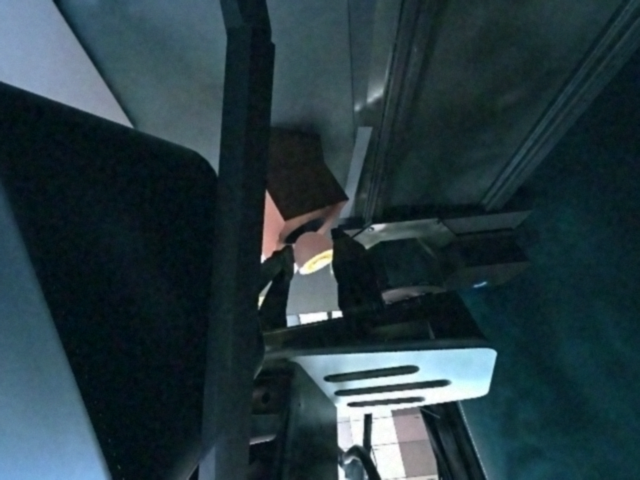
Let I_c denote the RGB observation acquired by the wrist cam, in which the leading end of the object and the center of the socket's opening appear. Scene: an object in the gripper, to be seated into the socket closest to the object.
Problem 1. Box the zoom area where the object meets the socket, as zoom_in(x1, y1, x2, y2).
zoom_in(250, 190, 350, 290)
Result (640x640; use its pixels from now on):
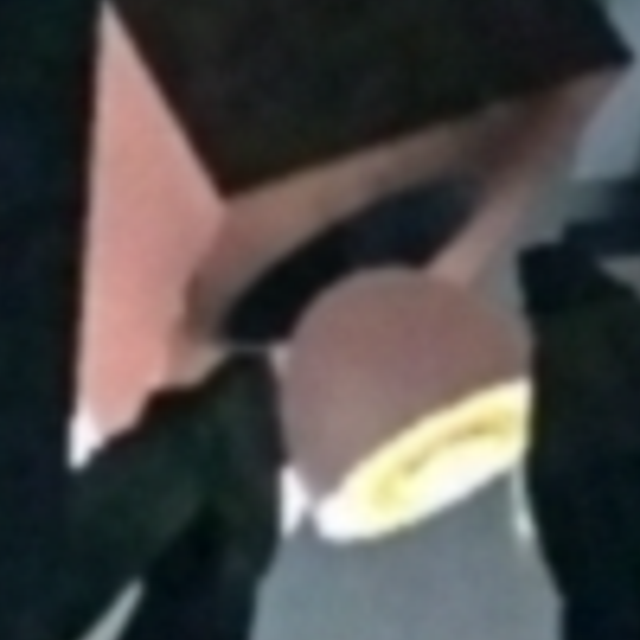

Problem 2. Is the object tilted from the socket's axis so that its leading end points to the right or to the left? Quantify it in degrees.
0°

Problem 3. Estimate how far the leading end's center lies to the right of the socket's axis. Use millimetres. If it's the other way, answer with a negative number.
-2.6

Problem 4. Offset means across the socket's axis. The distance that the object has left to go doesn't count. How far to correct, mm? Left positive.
-2.6 mm

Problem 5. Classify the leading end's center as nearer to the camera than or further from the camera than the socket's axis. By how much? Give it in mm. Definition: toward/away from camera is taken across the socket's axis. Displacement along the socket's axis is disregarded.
Unclear from this view: probably between 5.0 mm nearer and 8.0 mm further. A closer look or another angle would help.

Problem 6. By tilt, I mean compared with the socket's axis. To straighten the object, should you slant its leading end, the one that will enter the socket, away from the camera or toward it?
toward

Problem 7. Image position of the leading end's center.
(343, 290)

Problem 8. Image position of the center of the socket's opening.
(352, 268)

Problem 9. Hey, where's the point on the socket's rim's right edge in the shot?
(476, 196)

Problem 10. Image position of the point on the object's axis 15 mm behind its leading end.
(394, 377)

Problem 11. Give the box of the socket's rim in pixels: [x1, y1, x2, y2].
[224, 184, 475, 346]

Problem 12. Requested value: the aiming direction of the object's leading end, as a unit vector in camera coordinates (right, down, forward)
[-0.48, -0.79, 0.37]

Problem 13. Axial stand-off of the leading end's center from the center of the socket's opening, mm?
0.8 mm

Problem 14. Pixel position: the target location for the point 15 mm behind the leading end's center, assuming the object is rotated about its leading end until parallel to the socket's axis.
(396, 381)

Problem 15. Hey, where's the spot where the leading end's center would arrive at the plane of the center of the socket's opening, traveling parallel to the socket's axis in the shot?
(341, 285)
